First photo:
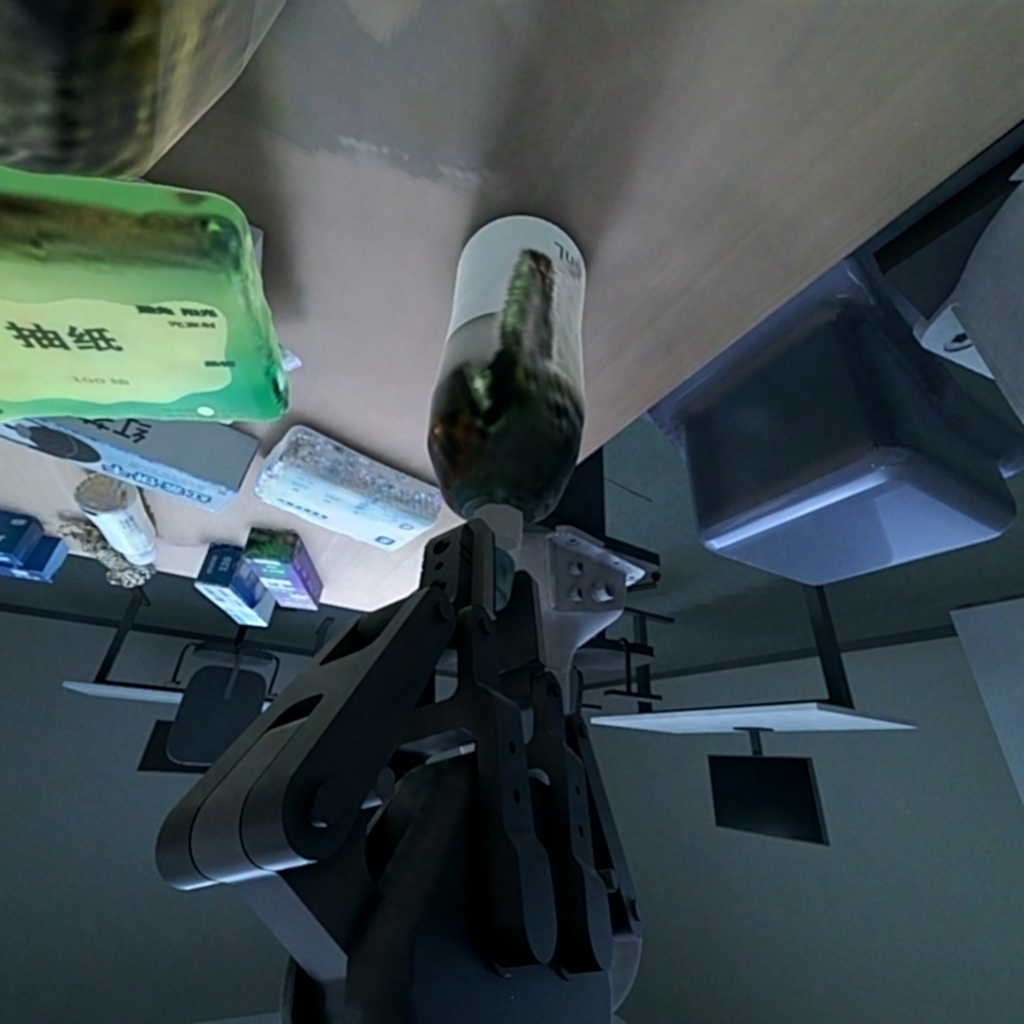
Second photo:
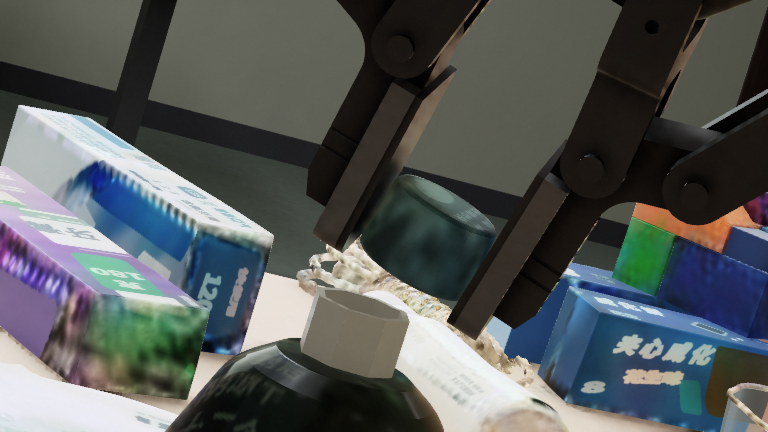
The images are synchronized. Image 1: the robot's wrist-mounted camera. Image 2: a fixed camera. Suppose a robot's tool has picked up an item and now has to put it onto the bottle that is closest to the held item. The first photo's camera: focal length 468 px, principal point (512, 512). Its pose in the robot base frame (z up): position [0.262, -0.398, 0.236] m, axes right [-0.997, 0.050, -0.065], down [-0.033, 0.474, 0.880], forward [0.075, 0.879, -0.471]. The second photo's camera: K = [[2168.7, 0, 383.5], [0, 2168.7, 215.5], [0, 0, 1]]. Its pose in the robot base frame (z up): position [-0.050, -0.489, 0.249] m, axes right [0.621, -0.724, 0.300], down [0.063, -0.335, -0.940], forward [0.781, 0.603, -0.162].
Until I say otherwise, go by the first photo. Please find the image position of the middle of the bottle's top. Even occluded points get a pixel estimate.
(496, 543)
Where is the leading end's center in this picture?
(482, 560)
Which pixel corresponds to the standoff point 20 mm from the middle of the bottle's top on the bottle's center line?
(491, 594)
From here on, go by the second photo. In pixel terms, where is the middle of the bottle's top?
(363, 304)
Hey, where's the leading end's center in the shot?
(409, 270)
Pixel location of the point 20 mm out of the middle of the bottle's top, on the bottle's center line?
(394, 208)
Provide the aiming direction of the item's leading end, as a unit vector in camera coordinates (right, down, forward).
[-0.49, 0.84, 0.22]
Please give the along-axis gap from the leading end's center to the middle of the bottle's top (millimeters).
9.3 mm
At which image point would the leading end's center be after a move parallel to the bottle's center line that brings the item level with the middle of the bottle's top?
(395, 314)
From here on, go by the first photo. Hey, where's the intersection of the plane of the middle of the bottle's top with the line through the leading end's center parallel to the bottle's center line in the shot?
(484, 537)
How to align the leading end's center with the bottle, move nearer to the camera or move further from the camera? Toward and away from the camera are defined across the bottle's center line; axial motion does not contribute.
Further
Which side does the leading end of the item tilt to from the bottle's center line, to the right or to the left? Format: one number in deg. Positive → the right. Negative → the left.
6
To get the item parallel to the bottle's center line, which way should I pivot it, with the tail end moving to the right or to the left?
Right
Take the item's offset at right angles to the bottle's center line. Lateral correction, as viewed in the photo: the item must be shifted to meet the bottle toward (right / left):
Right
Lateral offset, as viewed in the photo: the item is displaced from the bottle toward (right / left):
Left
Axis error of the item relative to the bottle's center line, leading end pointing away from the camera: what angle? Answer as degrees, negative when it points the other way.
11
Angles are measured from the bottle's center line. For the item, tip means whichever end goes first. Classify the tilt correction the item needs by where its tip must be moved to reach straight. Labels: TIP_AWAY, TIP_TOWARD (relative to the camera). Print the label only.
TIP_TOWARD
